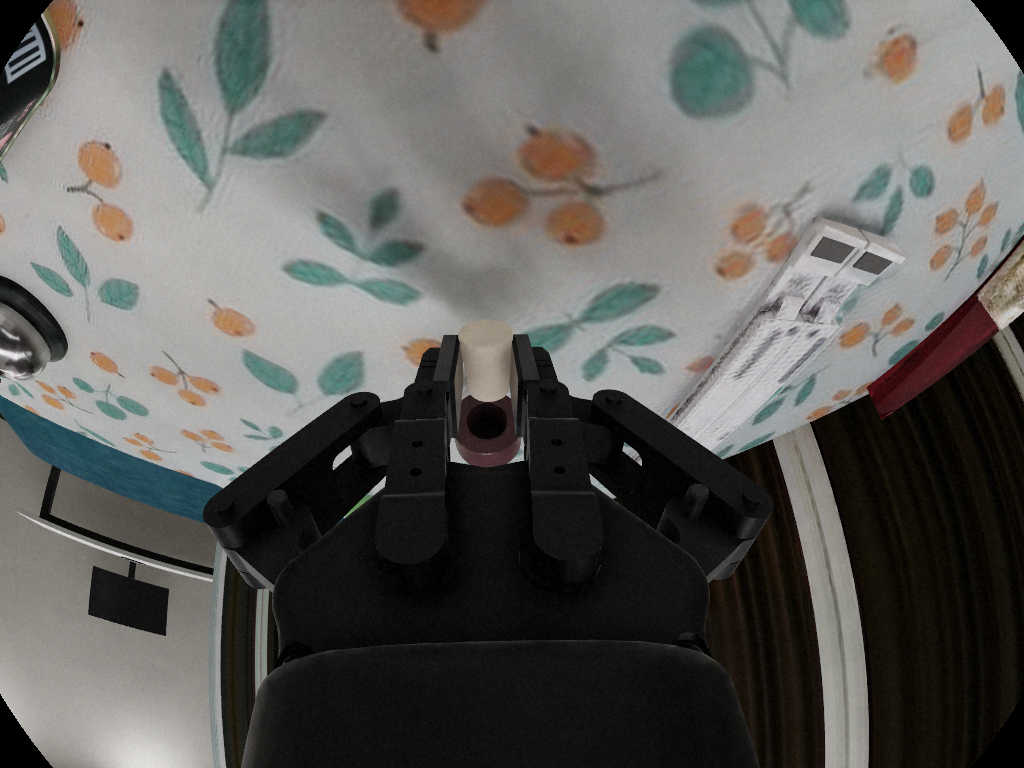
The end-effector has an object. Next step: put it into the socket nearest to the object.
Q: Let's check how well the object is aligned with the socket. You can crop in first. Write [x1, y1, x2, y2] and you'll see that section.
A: [380, 260, 590, 470]
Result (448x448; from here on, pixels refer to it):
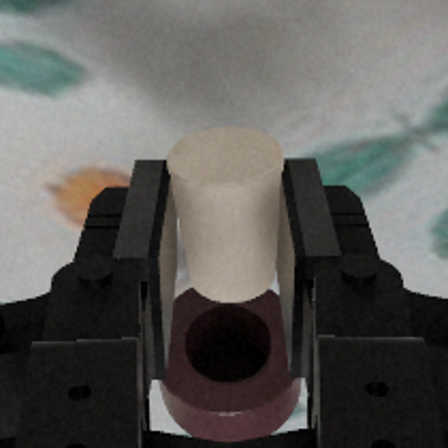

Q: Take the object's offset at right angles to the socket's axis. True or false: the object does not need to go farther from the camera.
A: False

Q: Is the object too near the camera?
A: Yes

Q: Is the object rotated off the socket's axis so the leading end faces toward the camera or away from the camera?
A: toward

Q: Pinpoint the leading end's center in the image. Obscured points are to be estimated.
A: (232, 277)

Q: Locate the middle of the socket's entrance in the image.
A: (228, 343)

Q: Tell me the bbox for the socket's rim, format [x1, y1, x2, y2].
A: [185, 305, 271, 382]

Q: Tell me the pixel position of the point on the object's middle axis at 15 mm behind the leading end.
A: (228, 210)

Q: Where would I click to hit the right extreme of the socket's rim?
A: (271, 340)

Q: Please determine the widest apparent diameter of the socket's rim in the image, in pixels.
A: 87 px

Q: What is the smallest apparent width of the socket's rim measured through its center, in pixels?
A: 77 px

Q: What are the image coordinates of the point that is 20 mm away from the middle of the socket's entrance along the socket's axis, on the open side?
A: (224, 298)

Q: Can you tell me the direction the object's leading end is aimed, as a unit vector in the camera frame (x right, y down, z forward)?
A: [0.02, 0.79, 0.61]

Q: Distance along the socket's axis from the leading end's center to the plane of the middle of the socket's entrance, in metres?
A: 0.0359 m

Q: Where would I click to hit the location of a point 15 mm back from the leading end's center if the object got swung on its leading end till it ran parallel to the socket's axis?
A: (230, 232)

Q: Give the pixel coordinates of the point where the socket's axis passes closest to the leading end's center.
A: (221, 257)

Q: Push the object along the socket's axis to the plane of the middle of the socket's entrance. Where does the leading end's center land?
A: (237, 360)

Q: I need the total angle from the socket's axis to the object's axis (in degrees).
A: 20.6 degrees
